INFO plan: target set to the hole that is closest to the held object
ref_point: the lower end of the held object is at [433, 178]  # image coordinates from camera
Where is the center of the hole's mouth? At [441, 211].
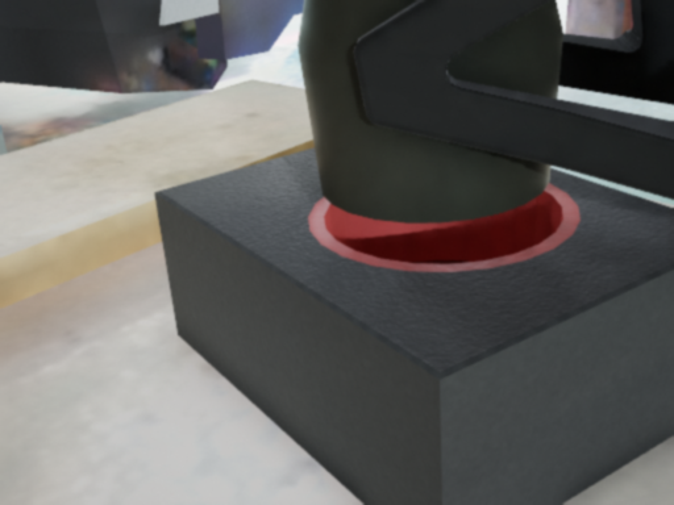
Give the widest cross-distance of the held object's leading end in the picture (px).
230 px
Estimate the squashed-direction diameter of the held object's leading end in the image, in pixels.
81 px
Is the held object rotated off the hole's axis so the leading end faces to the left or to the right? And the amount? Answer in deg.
right, 1°
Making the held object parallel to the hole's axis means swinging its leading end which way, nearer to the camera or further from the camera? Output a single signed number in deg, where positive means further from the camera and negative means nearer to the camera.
0
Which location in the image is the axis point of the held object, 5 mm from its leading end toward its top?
[432, 155]
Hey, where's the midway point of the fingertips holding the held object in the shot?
[366, 49]
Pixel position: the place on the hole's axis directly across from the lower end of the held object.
[440, 171]
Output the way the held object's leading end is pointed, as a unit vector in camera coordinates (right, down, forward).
[0.08, 0.90, 0.42]
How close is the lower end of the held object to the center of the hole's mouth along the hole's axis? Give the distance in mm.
9.3 mm
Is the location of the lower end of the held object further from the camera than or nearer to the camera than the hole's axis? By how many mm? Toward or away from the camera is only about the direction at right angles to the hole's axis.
nearer, 3.8 mm
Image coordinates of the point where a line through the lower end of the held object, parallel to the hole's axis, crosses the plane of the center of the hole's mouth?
[434, 218]
